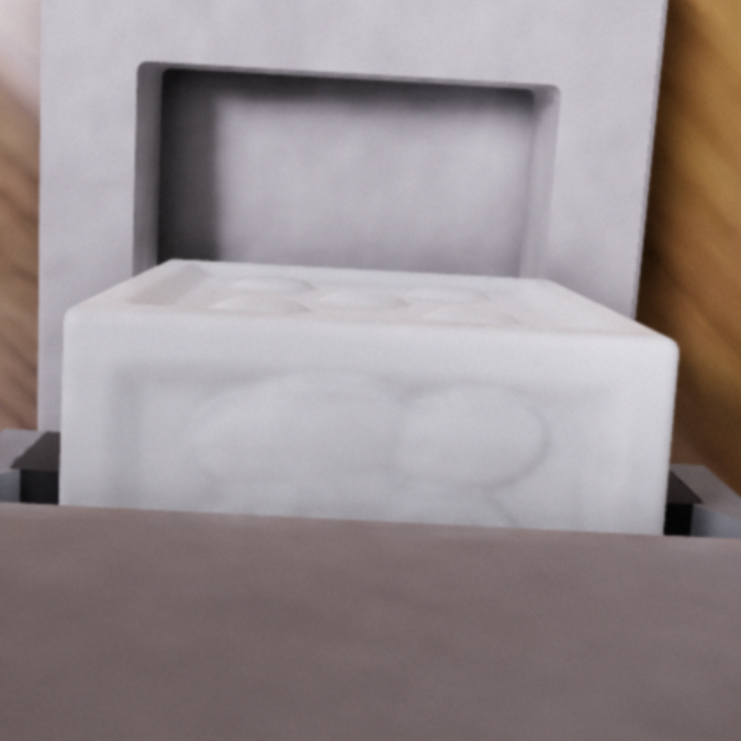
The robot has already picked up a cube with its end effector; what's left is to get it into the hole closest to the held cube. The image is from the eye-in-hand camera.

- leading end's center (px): (349, 458)
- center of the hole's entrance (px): (338, 283)
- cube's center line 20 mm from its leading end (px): (351, 504)
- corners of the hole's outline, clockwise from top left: (137, 60), (561, 85), (526, 490), (127, 469)
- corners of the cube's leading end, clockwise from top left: (166, 257), (554, 279), (525, 651), (151, 633)
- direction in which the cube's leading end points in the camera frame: [-0.01, -0.10, 0.99]
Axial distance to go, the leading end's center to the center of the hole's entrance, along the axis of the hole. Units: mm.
Unclear when looking along the axis: roughly 0 to 13 mm. A look from the side would help.
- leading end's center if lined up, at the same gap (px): (338, 285)
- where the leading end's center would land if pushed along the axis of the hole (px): (349, 453)
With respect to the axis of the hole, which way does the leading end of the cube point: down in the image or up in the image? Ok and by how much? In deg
down, 3 degrees
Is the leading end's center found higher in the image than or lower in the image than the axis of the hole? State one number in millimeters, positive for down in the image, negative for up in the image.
+25
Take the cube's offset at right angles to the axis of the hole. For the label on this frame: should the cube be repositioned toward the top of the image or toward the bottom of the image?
Top
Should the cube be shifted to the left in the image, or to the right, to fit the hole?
It should be shifted to the left.
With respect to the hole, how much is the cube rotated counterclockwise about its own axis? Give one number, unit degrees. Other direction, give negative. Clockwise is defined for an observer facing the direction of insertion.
0
